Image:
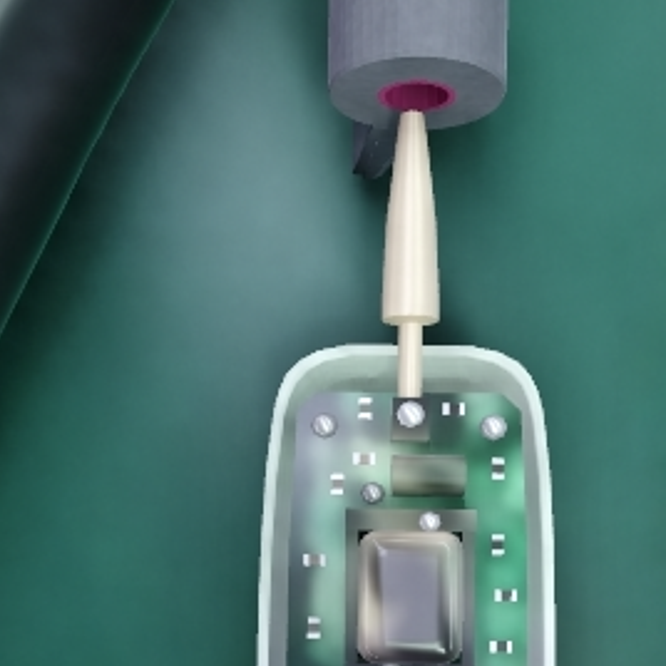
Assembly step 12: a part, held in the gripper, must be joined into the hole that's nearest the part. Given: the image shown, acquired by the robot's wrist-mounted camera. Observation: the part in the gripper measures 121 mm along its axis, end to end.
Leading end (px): [412, 115]
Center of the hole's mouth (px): [416, 96]
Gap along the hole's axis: 1.3 mm
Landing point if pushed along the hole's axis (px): [412, 104]
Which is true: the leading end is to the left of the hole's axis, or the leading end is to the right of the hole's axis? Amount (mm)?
0.5 mm left
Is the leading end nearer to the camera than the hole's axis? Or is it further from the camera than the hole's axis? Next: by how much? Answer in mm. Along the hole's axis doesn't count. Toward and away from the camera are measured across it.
2.3 mm further
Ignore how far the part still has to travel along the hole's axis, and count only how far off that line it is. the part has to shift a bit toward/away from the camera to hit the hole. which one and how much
toward, 2.3 mm
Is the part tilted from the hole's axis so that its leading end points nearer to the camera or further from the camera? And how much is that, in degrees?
1° further
